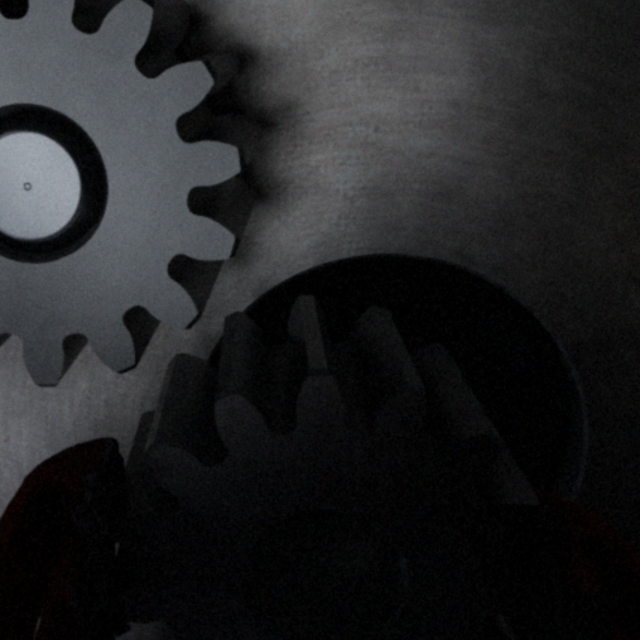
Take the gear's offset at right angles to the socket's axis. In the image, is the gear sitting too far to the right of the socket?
No
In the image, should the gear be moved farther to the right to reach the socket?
Yes
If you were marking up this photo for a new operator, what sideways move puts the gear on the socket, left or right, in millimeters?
Right, 9.2 mm
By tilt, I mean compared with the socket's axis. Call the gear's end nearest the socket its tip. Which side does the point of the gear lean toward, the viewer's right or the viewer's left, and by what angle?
The viewer's left, 3.7°
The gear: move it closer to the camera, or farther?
Farther
